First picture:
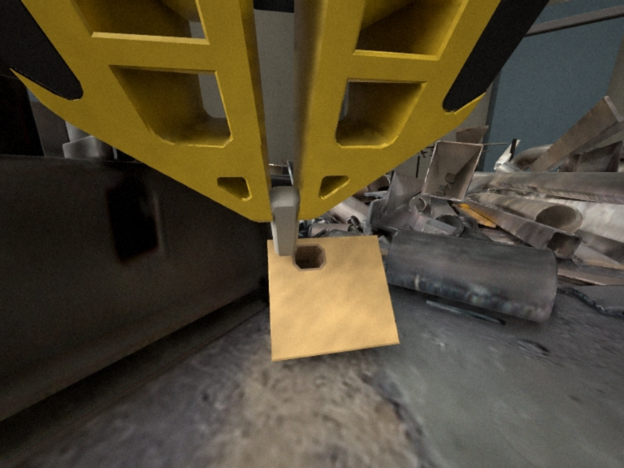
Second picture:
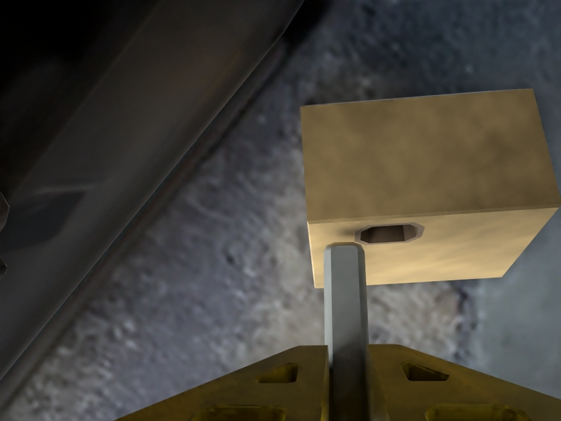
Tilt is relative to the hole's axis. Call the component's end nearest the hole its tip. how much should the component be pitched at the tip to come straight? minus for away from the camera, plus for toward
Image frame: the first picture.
-2°
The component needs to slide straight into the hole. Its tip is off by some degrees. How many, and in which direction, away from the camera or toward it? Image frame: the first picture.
2 degrees, toward the camera.
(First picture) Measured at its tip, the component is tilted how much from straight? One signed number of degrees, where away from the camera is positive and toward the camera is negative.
-2°
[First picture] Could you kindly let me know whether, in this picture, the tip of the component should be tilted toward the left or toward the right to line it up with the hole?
The tip should be tilted toward the left.
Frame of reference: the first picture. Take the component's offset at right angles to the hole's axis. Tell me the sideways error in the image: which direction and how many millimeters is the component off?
Left, 8.7 mm
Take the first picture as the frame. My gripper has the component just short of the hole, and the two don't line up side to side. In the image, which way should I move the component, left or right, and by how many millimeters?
Right, 8.7 mm
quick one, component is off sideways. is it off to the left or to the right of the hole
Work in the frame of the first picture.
to the left
